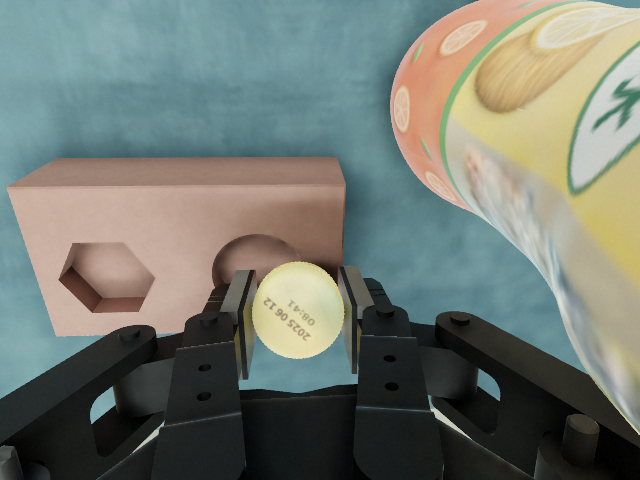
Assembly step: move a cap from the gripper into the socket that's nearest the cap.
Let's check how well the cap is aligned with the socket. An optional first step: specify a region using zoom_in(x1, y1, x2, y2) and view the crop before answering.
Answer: zoom_in(130, 180, 430, 480)
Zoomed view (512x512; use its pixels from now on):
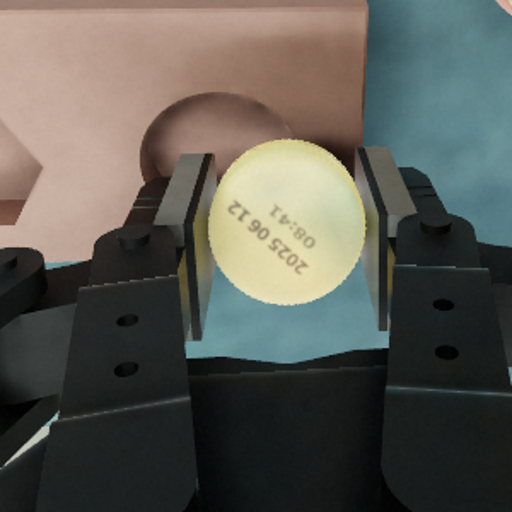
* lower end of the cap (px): (287, 211)
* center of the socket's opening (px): (220, 163)
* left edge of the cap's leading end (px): (213, 208)
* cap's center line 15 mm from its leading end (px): (287, 226)
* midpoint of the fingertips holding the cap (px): (286, 204)
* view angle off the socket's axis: 32°
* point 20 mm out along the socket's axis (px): (213, 217)
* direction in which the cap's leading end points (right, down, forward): [-0.05, -0.05, 1.00]
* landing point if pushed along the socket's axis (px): (286, 186)
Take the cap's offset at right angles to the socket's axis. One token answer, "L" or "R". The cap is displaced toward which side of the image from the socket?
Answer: R
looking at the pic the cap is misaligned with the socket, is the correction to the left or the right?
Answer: to the left
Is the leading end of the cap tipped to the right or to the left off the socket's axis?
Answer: right
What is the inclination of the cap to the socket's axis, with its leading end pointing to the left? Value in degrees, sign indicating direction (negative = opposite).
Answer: -2
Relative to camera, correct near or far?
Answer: Near
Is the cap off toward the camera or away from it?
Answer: away
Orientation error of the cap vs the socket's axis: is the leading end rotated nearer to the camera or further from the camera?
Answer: further
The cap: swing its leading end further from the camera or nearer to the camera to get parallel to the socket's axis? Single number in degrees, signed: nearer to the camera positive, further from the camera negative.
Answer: 24
